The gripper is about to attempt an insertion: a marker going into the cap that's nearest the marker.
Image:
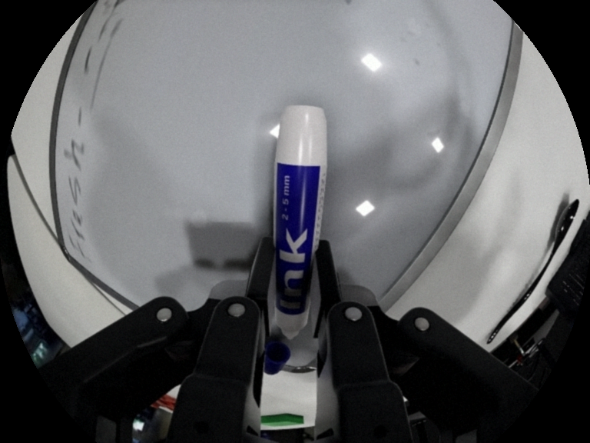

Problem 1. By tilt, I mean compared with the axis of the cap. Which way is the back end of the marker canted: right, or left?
It's canted left.
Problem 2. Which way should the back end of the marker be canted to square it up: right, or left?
It should be canted right.
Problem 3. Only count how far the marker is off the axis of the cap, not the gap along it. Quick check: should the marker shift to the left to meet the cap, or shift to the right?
It should shift to the left.
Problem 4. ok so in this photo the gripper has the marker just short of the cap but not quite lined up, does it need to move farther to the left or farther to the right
farther to the left
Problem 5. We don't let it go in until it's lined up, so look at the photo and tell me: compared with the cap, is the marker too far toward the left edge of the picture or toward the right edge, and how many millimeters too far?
Toward the right edge, 3.2 mm
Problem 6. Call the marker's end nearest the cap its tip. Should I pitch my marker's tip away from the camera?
No.
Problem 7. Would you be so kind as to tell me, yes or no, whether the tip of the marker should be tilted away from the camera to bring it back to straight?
No
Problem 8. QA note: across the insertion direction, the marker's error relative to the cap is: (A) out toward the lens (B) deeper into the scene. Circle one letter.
B
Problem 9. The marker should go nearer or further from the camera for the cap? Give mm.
Nearer, 1.6 mm.
